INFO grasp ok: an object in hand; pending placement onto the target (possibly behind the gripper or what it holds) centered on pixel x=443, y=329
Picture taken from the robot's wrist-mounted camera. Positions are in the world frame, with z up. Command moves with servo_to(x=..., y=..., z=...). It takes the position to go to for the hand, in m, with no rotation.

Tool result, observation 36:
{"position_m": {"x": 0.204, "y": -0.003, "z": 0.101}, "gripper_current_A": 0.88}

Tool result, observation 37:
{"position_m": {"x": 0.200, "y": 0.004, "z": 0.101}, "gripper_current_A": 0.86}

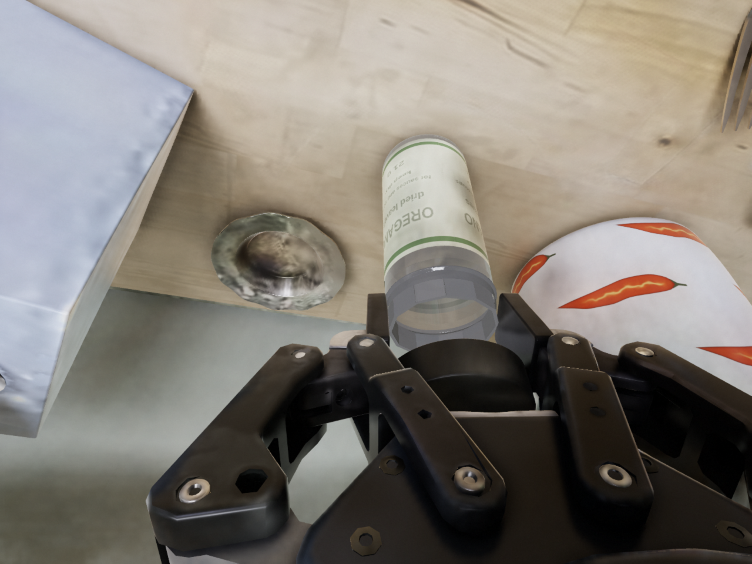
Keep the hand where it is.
servo_to(x=0.200, y=0.004, z=0.101)
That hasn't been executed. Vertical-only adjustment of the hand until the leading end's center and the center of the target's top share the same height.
servo_to(x=0.200, y=0.004, z=0.074)
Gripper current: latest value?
0.86 A
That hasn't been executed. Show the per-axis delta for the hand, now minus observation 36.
{"x": -0.004, "y": 0.007, "z": 0.000}
